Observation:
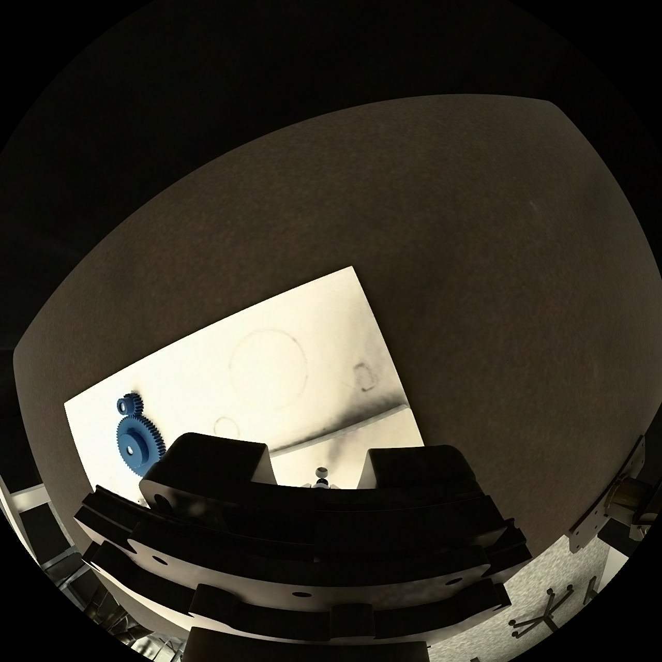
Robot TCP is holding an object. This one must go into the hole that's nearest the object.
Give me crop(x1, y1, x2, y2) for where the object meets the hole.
crop(270, 420, 370, 520)
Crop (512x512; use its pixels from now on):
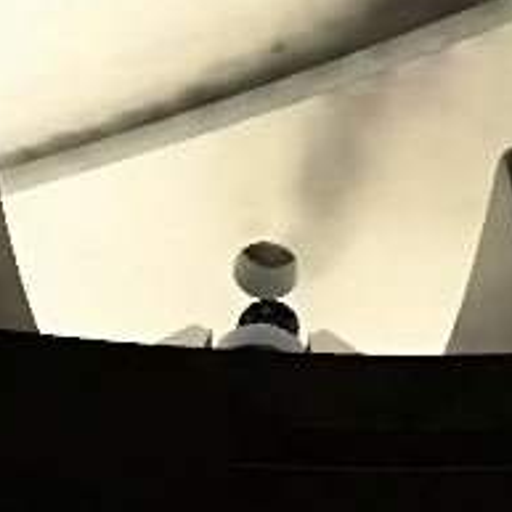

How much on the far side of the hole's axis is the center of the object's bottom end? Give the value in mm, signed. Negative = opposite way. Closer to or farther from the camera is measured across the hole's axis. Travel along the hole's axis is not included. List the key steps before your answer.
Leading end at (268, 326), hole at (266, 271)
Gap along the axis ≈ 12.5 mm
Pushed straight in, it lands at (275, 286)
Its miss has a component of 13.8 px away from the camera
Scale that way ≈ 6.15 px/mm
Offset = 13.8 / 6.15 = 2.2 mm
Answer: +2.2

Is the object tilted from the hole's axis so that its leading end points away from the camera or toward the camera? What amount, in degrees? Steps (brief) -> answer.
If it were straight, the object would be seen about 28° from end-on
It's seen about 19° from end-on
Its tail end leans 28 - 19 = 9° toward the camera, so its leading end points away from the camera
Answer: Away, 9 degrees

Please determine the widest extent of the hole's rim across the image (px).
66 px

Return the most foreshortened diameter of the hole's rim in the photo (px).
57 px

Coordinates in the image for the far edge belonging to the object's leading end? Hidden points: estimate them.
(264, 353)

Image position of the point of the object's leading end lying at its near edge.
(273, 298)

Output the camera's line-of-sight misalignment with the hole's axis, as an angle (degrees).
26 degrees

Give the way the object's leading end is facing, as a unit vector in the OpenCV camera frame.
[0.03, 0.26, 0.97]

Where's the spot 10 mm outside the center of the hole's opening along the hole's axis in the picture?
(260, 301)

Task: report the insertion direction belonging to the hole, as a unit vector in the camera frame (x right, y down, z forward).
[0.04, 0.11, 0.99]
